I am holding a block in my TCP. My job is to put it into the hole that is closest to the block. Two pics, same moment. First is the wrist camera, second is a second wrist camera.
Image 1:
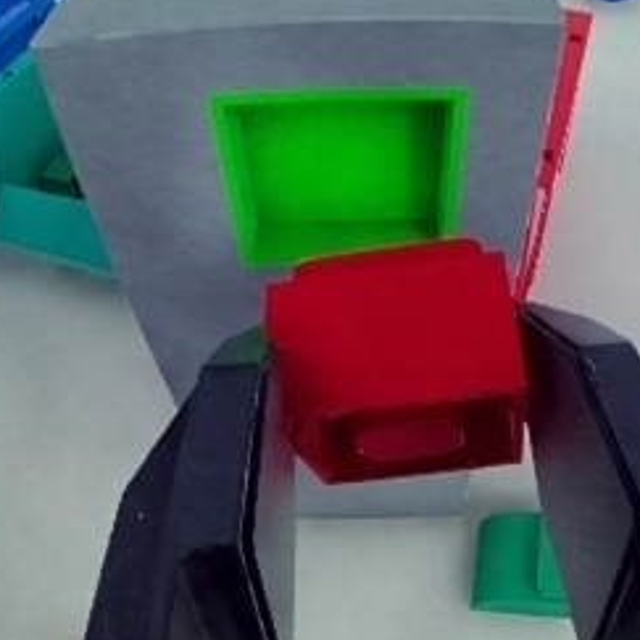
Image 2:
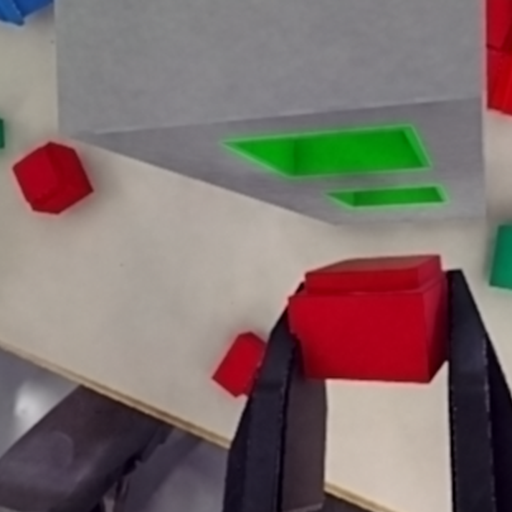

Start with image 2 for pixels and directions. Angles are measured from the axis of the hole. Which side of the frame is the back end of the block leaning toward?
Right
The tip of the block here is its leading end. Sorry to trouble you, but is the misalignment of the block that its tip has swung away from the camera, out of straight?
No
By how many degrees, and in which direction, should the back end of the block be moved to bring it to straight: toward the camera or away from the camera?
7.9°, toward the camera
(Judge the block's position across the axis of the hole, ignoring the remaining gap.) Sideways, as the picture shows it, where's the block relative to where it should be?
Too far right
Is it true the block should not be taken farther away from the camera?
No
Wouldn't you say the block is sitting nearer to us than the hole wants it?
Yes
